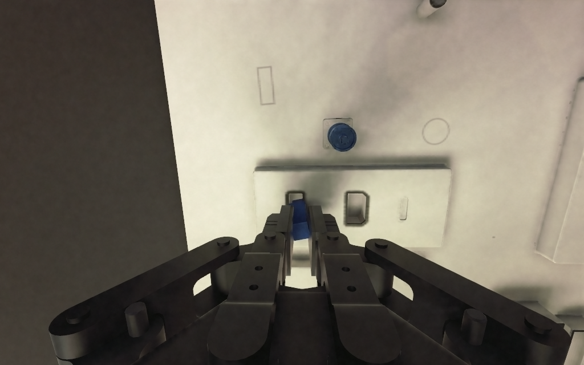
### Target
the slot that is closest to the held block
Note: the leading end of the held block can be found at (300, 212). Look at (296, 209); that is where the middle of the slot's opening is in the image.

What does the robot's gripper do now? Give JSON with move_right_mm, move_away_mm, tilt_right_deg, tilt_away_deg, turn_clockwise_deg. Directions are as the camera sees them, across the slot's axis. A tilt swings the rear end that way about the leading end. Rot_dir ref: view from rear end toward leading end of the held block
{"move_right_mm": -3.0, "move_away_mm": -1.9, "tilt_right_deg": 0, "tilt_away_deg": 1, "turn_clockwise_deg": 13}
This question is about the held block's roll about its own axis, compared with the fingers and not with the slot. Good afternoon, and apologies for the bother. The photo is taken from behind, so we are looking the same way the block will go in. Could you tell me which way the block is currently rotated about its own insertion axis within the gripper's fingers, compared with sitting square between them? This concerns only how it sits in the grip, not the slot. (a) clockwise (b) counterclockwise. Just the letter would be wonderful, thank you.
b
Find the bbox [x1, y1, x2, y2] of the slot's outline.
[288, 193, 303, 223]
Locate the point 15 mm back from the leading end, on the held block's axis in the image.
(300, 222)
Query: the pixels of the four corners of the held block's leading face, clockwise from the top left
(292, 200), (302, 198), (308, 224), (298, 226)
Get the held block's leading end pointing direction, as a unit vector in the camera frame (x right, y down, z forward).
[0.03, -0.26, 0.96]
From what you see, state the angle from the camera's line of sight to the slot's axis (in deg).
21
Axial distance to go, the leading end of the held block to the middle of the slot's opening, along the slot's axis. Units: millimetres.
0.7 mm
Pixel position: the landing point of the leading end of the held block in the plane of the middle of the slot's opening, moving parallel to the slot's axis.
(300, 212)
